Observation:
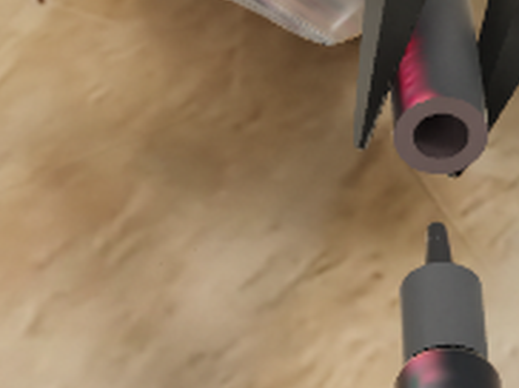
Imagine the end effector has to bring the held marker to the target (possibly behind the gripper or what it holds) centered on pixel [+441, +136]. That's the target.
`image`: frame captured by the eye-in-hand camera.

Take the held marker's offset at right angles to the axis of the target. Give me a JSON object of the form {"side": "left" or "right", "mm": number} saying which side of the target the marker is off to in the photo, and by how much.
{"side": "left", "mm": 2.0}
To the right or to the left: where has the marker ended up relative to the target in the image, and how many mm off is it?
To the left, 2.0 mm
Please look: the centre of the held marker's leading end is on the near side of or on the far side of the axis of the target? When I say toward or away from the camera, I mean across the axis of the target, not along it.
Near side
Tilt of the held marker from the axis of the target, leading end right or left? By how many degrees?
Right, 1 deg
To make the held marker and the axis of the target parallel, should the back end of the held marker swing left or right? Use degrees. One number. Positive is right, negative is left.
1
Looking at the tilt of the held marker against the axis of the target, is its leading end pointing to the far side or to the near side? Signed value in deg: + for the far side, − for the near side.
-7
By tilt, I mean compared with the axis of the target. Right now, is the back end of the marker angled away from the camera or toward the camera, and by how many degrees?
Away from the camera, 7 degrees
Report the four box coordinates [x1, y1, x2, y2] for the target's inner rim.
[413, 113, 469, 158]
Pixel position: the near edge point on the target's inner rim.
[438, 113]
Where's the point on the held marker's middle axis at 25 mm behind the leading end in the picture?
[445, 359]
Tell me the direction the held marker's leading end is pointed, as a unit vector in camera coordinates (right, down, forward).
[-0.02, -0.71, 0.71]
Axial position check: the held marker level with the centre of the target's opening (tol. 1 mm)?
No
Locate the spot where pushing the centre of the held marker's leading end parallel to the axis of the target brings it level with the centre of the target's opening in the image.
[424, 101]
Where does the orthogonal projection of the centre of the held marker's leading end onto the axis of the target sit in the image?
[453, 263]
